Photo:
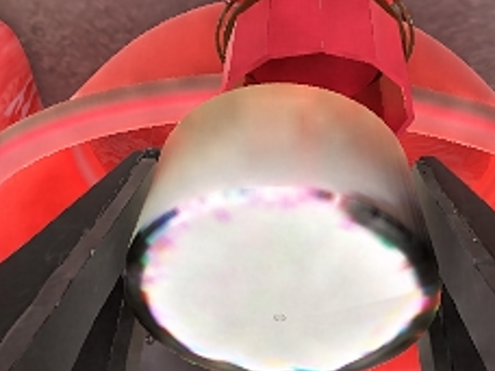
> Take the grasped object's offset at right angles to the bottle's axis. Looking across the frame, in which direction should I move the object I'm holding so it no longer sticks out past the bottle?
To the right.
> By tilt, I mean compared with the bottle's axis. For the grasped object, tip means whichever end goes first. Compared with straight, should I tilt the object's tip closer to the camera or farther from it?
Closer to the camera.
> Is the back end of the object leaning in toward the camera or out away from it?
toward
